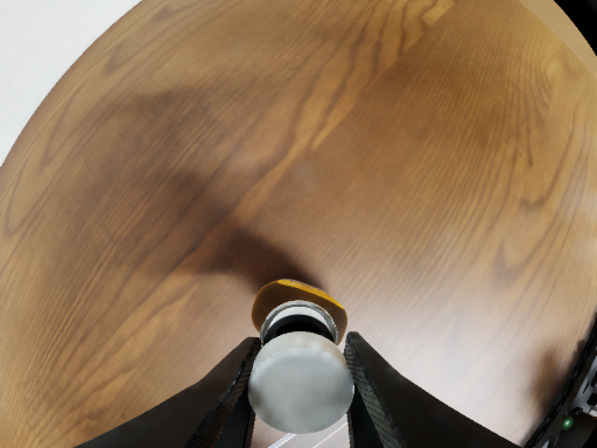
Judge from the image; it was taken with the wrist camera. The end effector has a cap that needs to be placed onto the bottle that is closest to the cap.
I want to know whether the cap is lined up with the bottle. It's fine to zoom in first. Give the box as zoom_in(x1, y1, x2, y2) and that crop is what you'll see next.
zoom_in(220, 258, 410, 448)
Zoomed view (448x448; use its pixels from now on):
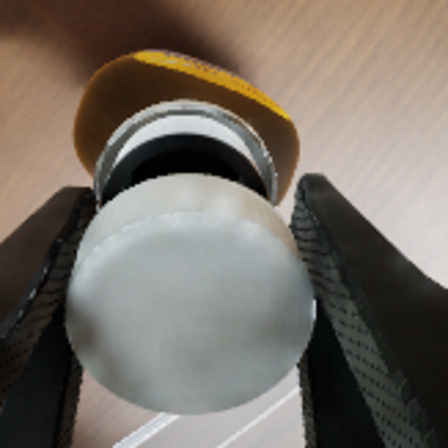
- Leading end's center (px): (188, 276)
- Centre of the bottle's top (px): (184, 214)
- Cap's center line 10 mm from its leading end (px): (189, 310)
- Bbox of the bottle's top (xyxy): [99, 133, 269, 290]
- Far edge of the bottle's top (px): (183, 292)
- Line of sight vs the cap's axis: 26 deg
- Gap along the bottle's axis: 6.5 mm
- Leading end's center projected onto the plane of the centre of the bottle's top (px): (188, 259)
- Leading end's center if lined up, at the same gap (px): (184, 228)

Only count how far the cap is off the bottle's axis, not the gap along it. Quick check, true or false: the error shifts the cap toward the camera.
False

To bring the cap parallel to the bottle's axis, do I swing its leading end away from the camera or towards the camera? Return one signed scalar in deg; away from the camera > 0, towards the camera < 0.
4

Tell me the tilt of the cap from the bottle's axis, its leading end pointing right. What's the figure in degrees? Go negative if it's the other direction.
-1
